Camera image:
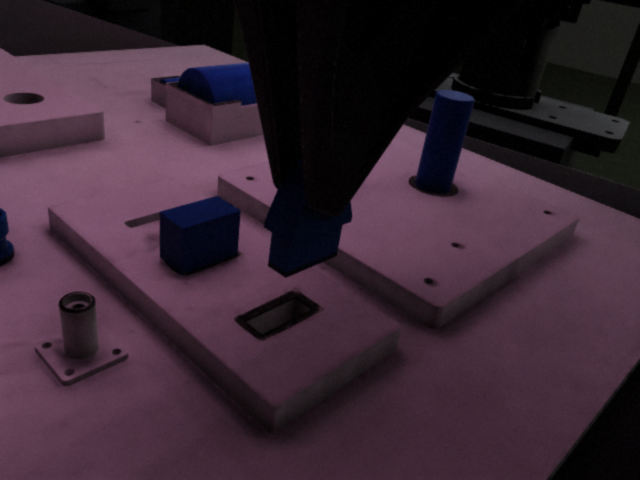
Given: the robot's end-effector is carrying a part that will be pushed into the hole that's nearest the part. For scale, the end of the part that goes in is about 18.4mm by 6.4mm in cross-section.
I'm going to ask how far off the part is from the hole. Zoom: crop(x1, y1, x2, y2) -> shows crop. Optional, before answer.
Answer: crop(160, 140, 440, 420)
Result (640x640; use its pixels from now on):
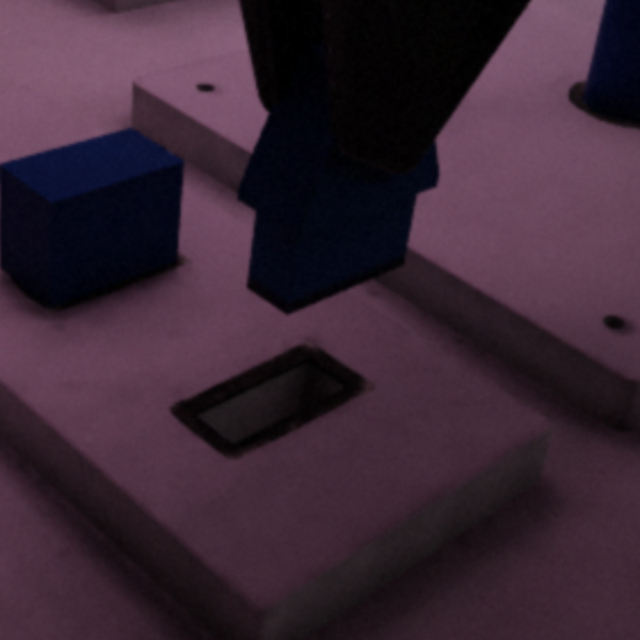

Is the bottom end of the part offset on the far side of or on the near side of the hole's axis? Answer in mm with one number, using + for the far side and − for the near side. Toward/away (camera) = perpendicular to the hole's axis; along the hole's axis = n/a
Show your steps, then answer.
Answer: Lower end at (327, 275), hole at (273, 398)
Gap along the axis ≈ 22.1 mm
Pushed straight in, it lands at (305, 433)
Its miss has a component of 30.5 px to the near side
Scale that way ≈ 5.18 px/mm
Offset = 30.5 / 5.18 = 5.9 mm
=> -5.9

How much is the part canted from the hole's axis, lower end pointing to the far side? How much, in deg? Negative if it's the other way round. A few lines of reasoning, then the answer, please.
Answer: If it were straight, the part would be seen about 58° from end-on
It's seen about 59° from end-on
Its top leans 59 - 58 = 1° to the far side, so its lower end points to the near side
=> -1

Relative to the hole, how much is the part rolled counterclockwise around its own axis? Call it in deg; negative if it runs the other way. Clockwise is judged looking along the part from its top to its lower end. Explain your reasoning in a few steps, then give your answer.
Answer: Across its lower end, its midline runs from (307, 263) to (348, 288)
Matched to the hole, that would run from (307, 263) to (348, 289)
So it's rolled about 1° counterclockwise
=> 1

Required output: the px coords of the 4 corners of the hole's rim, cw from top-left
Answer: (192, 412), (309, 356), (350, 385), (232, 444)

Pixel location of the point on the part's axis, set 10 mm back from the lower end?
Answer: (340, 195)

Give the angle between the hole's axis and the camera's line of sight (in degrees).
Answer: 53°

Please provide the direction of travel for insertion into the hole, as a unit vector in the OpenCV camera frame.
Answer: [-0.13, 0.86, 0.49]

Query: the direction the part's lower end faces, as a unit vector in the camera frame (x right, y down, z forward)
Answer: [-0.14, 0.87, 0.47]
